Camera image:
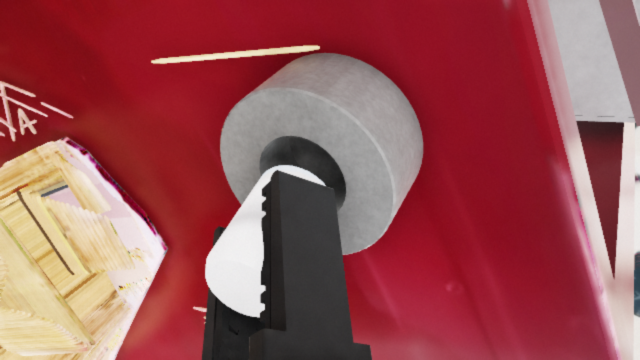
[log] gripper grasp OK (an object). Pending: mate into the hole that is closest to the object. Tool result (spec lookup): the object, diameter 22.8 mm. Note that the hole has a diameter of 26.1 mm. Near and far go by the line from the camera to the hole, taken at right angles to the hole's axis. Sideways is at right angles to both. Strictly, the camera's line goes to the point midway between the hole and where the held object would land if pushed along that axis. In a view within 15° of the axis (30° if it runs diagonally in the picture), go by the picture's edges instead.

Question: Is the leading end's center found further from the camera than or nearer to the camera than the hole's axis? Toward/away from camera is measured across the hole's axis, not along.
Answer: Further
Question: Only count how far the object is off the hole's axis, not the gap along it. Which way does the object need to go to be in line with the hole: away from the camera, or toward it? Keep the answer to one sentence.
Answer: It needs to go toward the camera.
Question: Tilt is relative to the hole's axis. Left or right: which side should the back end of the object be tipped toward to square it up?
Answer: Left
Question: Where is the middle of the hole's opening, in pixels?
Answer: [301, 179]
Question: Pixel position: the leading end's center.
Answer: [296, 199]
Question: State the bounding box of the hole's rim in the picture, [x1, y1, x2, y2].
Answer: [259, 136, 346, 219]
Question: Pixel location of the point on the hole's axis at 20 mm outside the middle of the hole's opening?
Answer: [262, 224]
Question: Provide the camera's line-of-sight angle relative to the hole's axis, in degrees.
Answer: 44 degrees
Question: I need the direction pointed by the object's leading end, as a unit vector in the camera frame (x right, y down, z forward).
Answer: [0.35, -0.60, 0.72]
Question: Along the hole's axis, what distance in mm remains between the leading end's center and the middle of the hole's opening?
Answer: 1.6 mm
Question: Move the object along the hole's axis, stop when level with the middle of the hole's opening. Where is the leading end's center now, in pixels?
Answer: [298, 196]
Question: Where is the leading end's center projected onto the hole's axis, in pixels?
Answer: [298, 182]
